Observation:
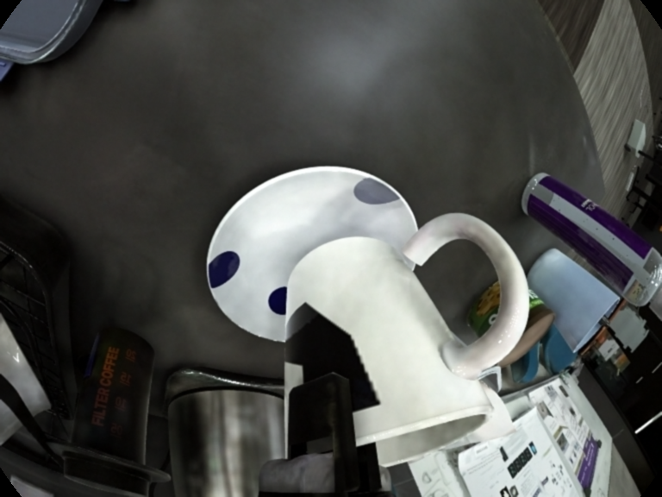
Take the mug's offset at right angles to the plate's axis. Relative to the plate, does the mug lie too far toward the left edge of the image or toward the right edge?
It lies too far toward the right edge.
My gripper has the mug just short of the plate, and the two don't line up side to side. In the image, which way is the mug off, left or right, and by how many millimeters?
Right, 14.4 mm
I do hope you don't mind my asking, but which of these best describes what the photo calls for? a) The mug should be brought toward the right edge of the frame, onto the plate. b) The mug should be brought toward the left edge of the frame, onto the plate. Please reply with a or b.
b
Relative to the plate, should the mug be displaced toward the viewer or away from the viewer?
Toward the viewer
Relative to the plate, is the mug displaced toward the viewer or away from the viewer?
Away from the viewer
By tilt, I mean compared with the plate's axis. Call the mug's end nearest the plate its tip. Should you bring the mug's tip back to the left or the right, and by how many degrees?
The left, 6°
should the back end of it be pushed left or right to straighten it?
right
